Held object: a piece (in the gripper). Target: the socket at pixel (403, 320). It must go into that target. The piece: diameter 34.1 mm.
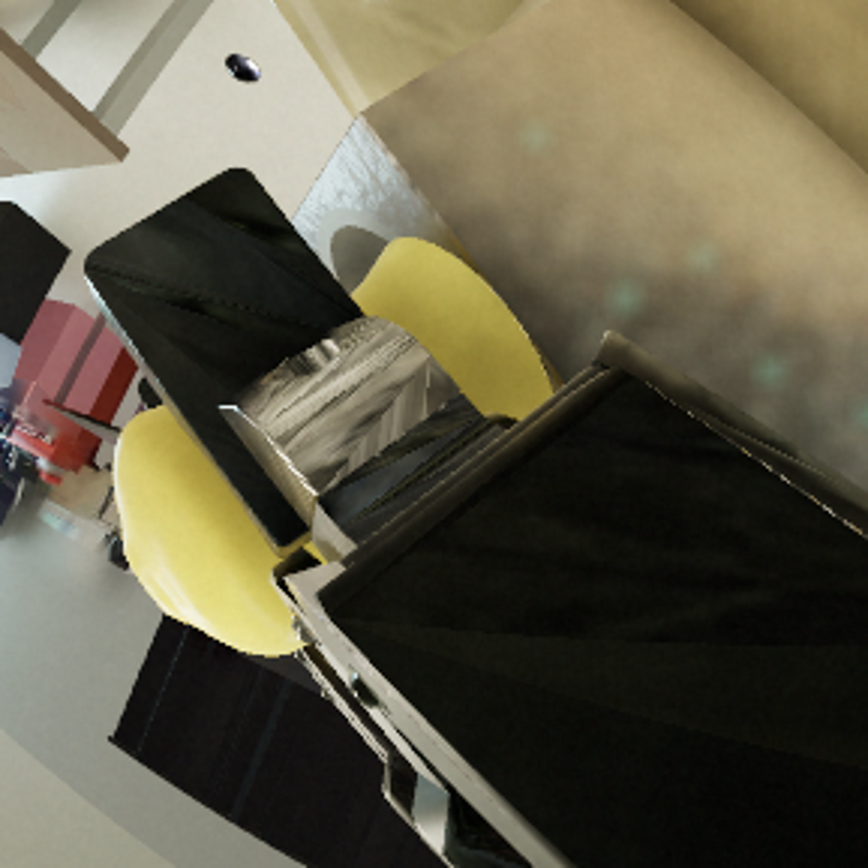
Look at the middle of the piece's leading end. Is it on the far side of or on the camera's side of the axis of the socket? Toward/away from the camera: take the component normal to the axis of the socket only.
Camera's side

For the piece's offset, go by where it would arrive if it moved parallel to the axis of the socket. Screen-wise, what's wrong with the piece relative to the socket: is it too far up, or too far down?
It's too far down on the screen.

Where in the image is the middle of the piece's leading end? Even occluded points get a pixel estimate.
(465, 351)

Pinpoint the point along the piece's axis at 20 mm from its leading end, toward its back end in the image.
(343, 440)

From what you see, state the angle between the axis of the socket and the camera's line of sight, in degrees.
69

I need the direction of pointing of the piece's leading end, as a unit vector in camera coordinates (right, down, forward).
[0.75, -0.55, 0.37]

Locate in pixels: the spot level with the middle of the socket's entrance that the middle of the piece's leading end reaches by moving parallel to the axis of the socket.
(489, 331)
